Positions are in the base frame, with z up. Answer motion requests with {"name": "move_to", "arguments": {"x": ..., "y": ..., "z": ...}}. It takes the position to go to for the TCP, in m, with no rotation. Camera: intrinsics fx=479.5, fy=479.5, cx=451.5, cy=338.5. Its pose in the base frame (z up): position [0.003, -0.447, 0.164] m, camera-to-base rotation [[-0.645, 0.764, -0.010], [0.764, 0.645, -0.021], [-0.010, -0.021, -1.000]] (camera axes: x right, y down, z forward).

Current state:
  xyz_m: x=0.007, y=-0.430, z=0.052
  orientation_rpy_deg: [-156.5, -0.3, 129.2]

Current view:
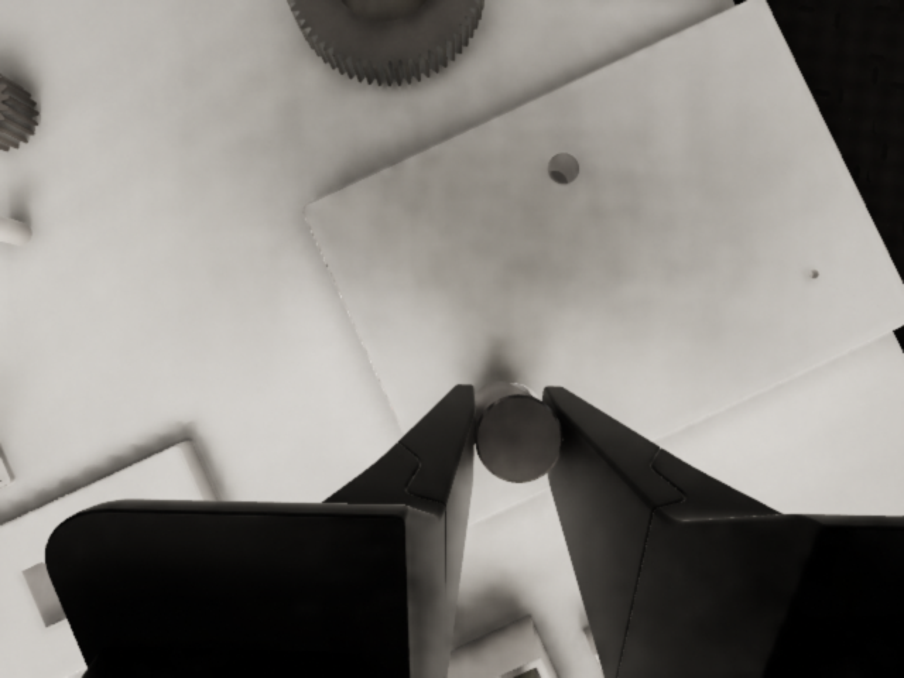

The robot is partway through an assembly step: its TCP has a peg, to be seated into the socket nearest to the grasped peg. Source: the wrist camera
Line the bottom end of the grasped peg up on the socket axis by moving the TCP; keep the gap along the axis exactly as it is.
{"name": "move_to", "arguments": {"x": 0.005, "y": -0.426, "z": 0.052}}
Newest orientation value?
[-156.5, -0.3, 129.2]
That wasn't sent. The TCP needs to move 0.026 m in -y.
{"name": "move_to", "arguments": {"x": 0.007, "y": -0.456, "z": 0.052}}
